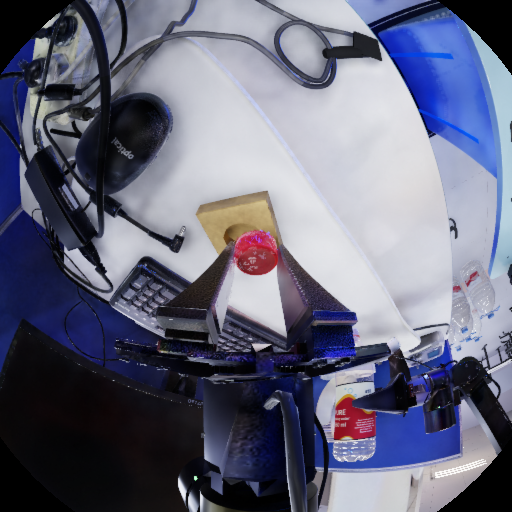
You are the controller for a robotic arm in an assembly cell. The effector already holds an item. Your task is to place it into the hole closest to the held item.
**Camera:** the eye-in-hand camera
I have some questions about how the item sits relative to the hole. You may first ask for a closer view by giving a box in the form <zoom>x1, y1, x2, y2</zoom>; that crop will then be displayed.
<zoom>200, 160, 330, 290</zoom>
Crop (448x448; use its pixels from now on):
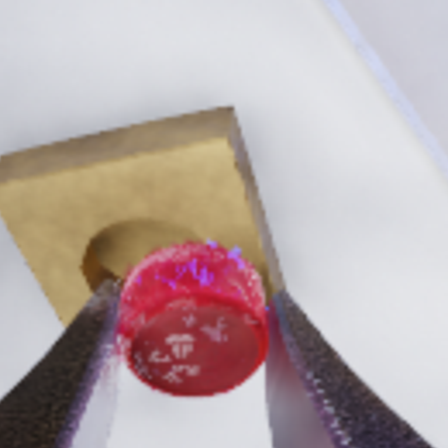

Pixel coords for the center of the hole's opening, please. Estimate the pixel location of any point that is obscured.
(150, 272)

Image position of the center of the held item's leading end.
(190, 292)

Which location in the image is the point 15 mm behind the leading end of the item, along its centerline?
(191, 339)

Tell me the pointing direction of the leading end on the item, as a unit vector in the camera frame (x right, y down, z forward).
[-0.02, -0.69, 0.72]

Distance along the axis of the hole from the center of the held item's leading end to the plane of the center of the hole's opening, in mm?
17.5 mm

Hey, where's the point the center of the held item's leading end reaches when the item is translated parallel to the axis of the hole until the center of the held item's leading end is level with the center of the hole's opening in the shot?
(198, 241)

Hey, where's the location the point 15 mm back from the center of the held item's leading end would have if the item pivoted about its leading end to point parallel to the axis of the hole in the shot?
(182, 342)

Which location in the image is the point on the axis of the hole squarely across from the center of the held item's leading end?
(139, 322)

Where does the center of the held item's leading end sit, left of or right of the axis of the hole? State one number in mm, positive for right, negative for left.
+10.2

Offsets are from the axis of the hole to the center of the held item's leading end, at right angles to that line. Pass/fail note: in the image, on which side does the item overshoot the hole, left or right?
Right

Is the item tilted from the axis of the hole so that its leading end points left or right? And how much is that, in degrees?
left, 7°

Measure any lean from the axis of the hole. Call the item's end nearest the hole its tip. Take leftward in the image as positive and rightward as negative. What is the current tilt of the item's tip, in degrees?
7°

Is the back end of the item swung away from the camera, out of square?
No

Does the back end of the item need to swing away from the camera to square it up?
Yes

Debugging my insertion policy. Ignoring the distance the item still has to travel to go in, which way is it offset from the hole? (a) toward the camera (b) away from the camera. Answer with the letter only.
a
